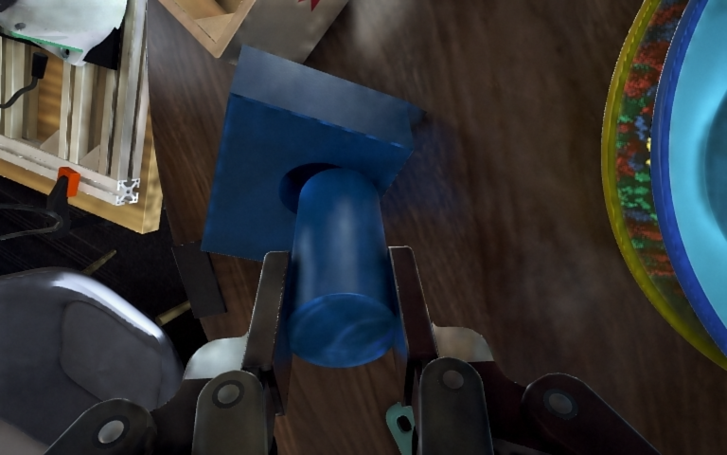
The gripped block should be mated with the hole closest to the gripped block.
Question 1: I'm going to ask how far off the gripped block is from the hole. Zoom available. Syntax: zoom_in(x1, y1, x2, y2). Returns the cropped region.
zoom_in(230, 130, 530, 430)
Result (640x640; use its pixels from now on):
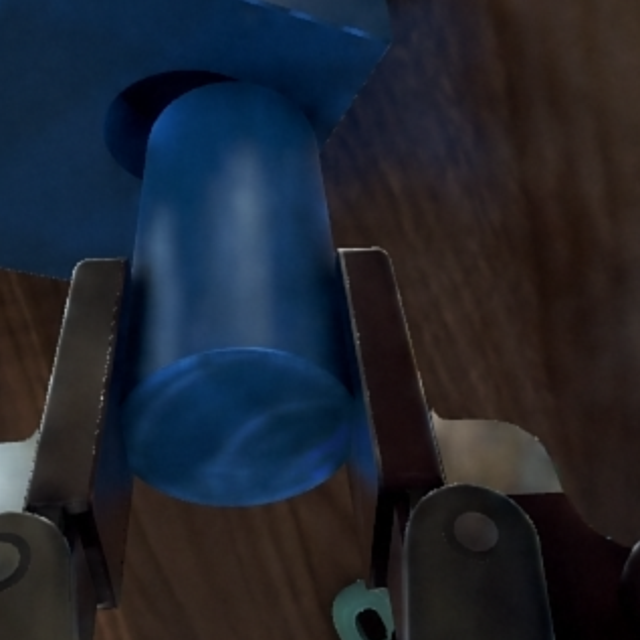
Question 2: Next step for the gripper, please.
Tilt the gripped block's back end 14° away from the camera, pivoting on its leading end. Shift the gripped block 7 mm left. Then push it straight in.
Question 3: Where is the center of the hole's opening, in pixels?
[192, 135]
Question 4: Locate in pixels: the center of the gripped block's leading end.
[232, 155]
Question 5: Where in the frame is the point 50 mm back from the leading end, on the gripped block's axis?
[237, 373]
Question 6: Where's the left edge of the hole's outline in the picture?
[103, 134]
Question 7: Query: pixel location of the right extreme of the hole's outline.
[280, 137]
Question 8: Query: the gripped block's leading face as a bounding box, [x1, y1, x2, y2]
[147, 80, 317, 221]
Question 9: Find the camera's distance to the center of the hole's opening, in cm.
15.4 cm
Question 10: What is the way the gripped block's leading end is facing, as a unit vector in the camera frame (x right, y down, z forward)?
[-0.06, -0.61, 0.79]
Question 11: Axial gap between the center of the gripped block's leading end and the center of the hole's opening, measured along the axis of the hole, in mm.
4 mm
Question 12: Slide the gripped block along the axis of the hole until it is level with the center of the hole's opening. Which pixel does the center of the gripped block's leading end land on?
[232, 137]
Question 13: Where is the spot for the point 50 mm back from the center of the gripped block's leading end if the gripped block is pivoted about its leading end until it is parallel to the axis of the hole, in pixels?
[235, 425]
